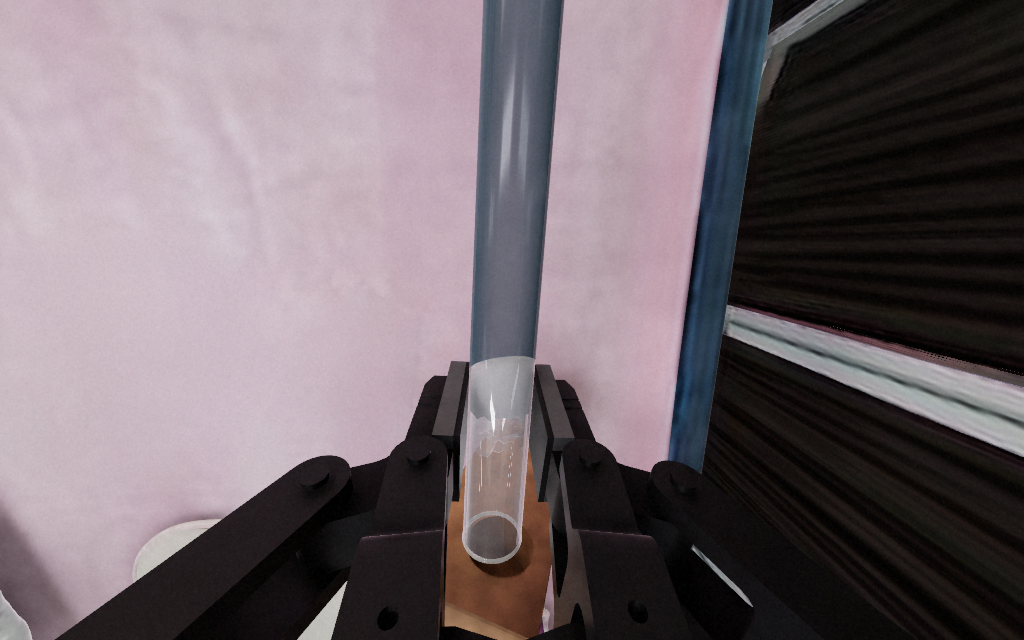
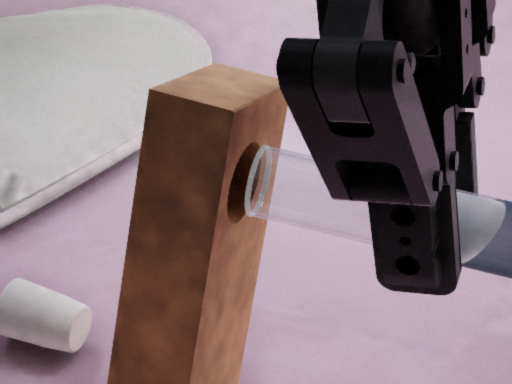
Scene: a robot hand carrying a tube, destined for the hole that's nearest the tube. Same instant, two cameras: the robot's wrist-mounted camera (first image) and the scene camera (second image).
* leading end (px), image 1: [492, 537]
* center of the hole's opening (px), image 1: [500, 543]
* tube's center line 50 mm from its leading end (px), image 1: [499, 405]
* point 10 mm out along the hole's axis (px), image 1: [504, 520]
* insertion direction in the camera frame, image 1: [-0.15, 0.97, 0.21]
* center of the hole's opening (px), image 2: [244, 183]
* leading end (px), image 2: [255, 180]
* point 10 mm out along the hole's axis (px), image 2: [277, 192]
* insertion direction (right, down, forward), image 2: [-0.92, -0.26, 0.30]
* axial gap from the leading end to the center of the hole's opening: 2.0 mm
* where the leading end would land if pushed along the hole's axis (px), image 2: [249, 178]
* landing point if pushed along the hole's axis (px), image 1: [491, 542]
